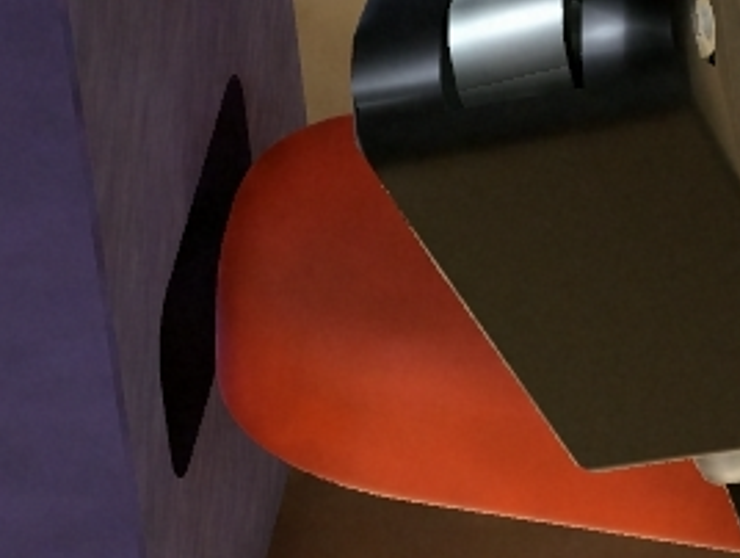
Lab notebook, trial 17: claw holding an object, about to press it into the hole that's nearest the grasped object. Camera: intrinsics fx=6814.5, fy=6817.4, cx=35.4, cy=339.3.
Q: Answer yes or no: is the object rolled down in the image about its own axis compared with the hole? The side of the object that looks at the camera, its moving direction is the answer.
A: yes
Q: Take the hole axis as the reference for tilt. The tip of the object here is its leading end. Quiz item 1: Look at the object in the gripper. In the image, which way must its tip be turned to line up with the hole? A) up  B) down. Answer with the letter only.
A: B
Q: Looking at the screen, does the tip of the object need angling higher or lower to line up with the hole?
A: Lower
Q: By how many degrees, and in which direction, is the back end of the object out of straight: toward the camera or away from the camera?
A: 5°, away from the camera
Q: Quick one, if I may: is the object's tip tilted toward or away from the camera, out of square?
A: Toward
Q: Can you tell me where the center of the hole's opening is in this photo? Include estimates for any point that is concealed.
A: (208, 273)
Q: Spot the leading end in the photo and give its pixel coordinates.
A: (224, 275)
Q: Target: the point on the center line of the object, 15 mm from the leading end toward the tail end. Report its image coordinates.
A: (386, 296)
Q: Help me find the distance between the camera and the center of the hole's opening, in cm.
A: 62.5 cm
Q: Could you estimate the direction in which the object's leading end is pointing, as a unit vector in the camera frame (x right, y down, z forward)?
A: [-0.98, -0.13, 0.14]
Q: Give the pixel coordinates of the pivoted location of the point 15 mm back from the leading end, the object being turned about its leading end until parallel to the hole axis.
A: (385, 281)
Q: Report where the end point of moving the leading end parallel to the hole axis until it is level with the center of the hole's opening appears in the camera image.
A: (207, 274)
